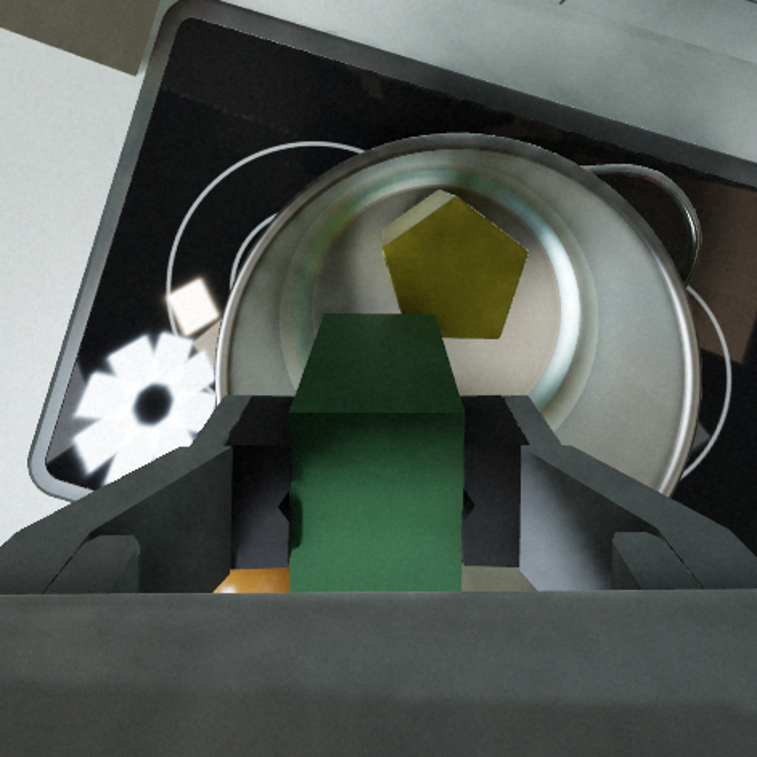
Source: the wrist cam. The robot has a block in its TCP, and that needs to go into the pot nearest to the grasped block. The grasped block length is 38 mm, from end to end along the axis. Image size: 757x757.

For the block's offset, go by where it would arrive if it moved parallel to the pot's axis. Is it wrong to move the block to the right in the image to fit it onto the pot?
No

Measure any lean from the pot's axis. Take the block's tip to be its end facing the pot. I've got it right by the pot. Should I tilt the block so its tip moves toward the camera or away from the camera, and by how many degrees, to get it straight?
Tip away from the camera, 3°
